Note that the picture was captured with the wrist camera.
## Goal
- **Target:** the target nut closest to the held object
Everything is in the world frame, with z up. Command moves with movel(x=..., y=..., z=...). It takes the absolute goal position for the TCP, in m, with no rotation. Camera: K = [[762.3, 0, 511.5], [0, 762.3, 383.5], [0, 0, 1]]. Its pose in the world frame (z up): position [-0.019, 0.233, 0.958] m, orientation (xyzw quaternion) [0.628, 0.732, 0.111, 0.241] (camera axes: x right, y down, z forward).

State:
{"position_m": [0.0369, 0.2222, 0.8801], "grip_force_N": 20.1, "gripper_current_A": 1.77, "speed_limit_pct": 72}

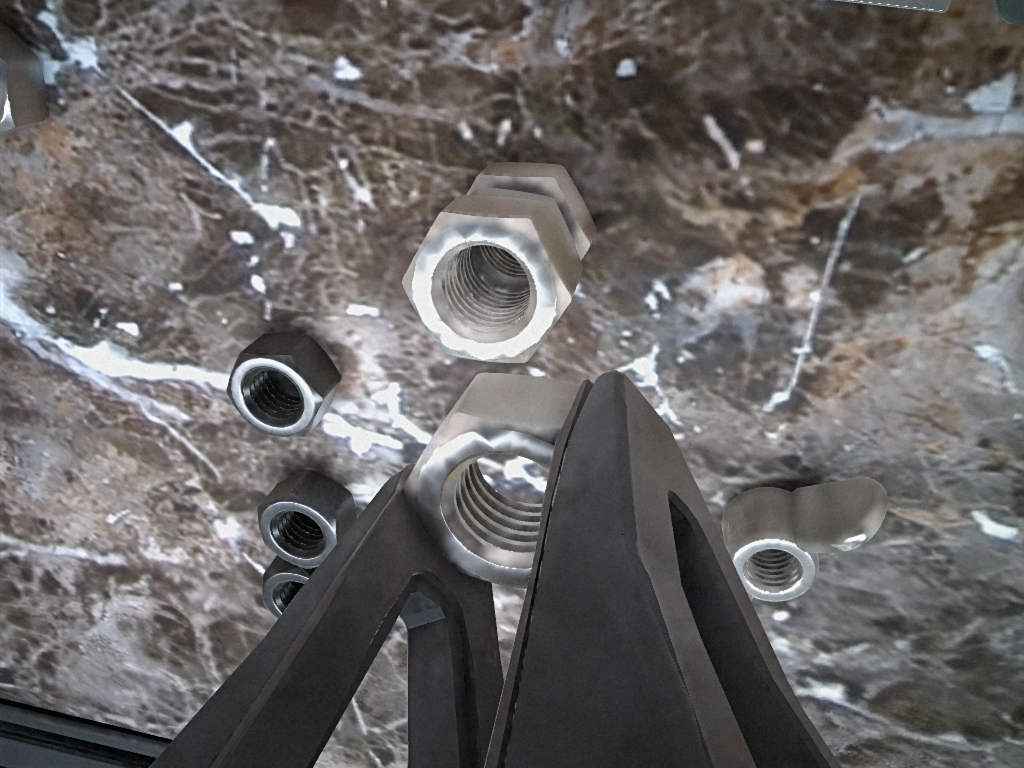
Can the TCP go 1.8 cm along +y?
movel(x=0.0369, y=0.2402, z=0.8801)

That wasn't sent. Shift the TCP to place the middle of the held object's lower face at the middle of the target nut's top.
movel(x=0.0260, y=0.2088, z=0.8561)
